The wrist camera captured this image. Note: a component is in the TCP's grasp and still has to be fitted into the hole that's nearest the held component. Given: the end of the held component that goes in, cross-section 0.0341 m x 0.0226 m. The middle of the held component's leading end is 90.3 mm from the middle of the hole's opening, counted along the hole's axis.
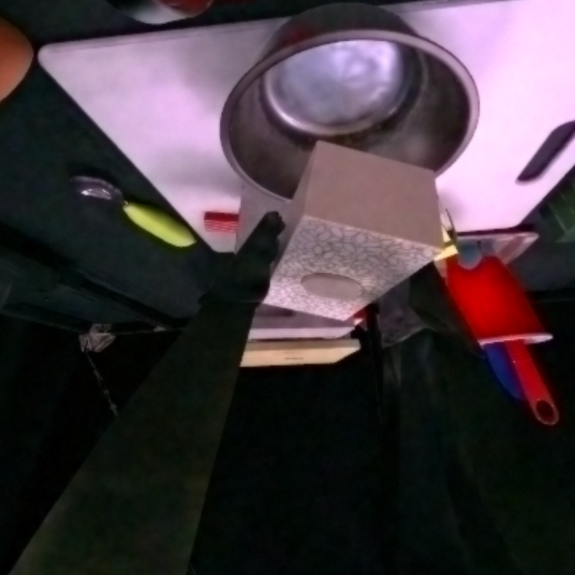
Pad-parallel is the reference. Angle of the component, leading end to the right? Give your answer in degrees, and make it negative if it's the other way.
3
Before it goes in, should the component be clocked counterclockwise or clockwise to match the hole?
counterclockwise
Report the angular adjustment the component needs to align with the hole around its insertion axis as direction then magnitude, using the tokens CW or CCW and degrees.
CCW 11
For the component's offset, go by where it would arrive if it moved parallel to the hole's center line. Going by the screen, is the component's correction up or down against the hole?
The correction is up on the screen.
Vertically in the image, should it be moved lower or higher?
Higher
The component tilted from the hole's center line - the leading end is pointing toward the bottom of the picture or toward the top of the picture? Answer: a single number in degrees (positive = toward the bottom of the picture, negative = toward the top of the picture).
0
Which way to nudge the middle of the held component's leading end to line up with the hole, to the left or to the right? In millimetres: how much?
6 mm left
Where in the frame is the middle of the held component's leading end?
[306, 282]
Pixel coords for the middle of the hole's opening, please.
[270, 297]
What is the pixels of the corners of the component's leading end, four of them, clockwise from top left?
[272, 246], [348, 264], [344, 321], [258, 302]
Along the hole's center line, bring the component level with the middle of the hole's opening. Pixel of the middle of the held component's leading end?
[277, 326]
